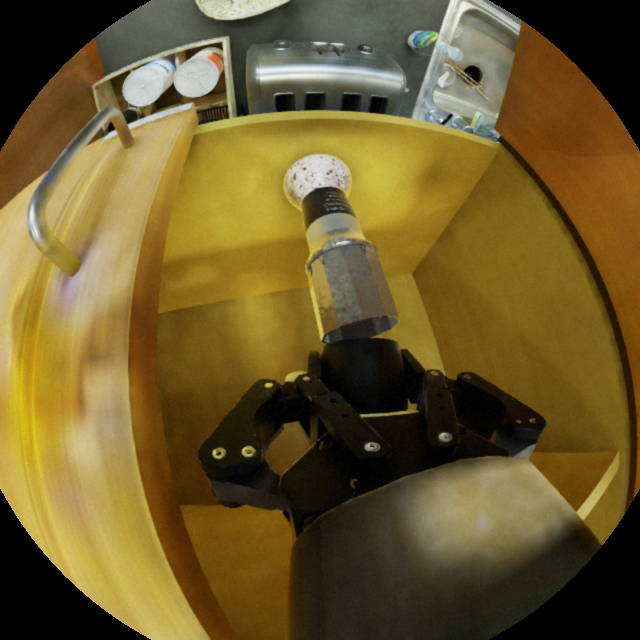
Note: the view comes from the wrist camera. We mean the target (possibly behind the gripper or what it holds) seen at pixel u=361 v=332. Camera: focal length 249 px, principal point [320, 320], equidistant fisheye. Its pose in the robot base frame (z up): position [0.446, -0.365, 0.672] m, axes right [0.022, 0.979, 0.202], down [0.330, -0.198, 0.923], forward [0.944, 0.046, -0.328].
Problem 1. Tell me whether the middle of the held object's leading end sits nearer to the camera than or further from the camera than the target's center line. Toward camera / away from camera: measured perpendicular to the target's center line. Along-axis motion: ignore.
Further
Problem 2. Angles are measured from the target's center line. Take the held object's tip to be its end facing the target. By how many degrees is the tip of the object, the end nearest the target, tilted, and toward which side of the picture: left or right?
11° to the right
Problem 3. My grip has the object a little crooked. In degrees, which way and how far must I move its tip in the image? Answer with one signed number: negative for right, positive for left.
11°
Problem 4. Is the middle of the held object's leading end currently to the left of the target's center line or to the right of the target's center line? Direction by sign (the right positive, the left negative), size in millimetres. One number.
-3
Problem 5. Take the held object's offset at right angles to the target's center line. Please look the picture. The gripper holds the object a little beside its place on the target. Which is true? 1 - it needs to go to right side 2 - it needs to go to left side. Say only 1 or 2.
1
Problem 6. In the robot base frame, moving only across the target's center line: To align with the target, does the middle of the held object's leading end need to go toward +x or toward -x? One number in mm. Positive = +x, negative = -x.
-13
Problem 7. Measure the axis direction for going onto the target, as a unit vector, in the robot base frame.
[0.00, 0.00, -1.00]
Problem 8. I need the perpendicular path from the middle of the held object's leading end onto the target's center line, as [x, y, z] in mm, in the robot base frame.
[-13.5, 0.3, 0.0]
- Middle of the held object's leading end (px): [360, 346]
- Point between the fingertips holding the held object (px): [357, 361]
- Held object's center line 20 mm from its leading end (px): [361, 376]
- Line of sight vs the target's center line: 76°
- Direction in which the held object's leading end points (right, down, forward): [-0.01, -0.95, 0.30]
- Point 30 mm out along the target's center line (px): [373, 380]
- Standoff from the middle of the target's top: 6 mm
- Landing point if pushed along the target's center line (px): [358, 338]
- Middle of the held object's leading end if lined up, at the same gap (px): [363, 341]
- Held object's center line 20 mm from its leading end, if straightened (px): [367, 375]
